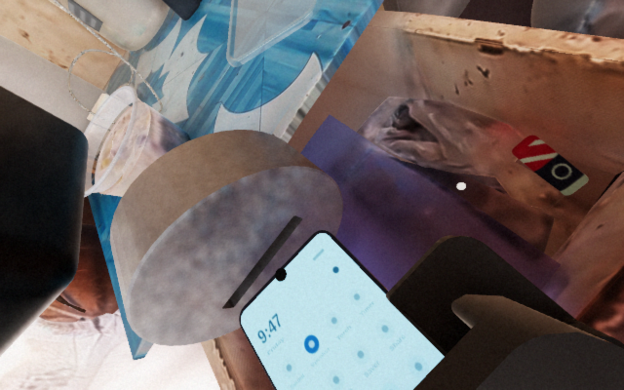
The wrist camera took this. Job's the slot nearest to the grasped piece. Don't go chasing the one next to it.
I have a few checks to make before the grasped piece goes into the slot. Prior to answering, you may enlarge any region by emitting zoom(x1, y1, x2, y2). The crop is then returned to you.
zoom(90, 100, 380, 390)
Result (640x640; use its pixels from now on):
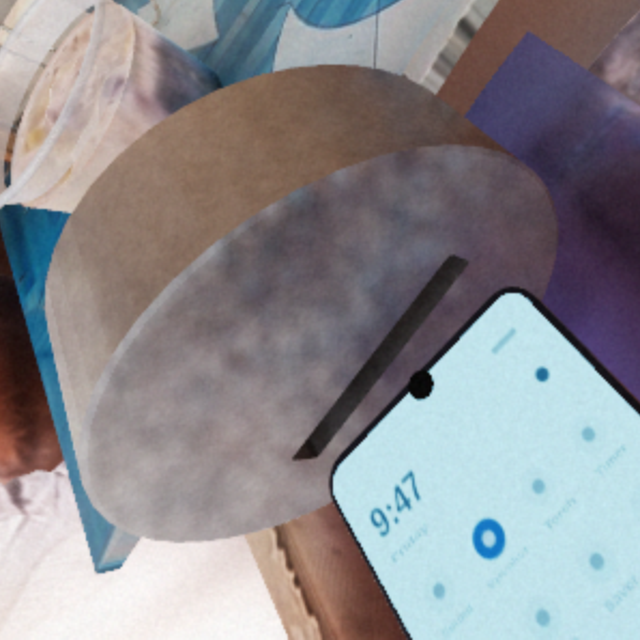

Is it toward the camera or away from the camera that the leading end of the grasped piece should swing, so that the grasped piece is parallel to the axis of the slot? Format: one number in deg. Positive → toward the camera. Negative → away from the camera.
-4

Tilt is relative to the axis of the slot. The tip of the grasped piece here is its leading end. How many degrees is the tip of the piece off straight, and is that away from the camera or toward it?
4°, toward the camera

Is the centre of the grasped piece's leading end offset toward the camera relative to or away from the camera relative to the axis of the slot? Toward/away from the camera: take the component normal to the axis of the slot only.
toward

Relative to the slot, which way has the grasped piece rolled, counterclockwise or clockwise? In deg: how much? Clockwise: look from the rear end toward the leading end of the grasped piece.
clockwise, 8°
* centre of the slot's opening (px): [380, 361]
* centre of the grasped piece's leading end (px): [421, 375]
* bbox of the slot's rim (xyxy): [289, 253, 470, 461]
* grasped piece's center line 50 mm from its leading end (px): [551, 552]
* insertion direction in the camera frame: [-0.61, -0.55, 0.57]
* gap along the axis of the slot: 12.3 mm
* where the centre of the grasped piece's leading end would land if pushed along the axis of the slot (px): [396, 343]
